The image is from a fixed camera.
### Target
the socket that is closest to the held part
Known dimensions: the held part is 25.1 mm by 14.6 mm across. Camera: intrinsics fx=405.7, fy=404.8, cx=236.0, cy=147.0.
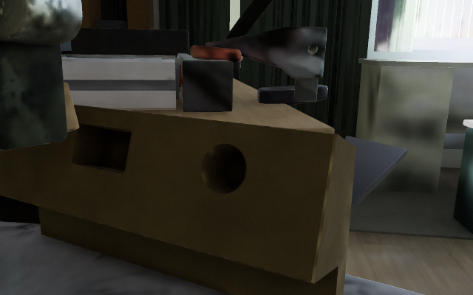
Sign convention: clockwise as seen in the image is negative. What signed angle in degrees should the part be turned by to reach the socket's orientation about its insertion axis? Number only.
-20

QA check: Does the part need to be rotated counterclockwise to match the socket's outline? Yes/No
No

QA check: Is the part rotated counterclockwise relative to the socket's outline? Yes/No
Yes

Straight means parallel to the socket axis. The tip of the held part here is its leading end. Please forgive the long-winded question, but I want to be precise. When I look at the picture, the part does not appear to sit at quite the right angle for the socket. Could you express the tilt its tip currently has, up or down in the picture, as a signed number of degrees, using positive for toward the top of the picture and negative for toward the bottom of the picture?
+14°

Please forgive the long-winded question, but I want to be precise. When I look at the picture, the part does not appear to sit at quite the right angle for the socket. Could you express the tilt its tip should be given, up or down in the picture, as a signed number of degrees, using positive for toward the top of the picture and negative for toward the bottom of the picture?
-14°

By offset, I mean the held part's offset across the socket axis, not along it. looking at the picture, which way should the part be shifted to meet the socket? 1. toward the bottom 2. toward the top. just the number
1

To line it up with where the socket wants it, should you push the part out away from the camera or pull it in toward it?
Pull in
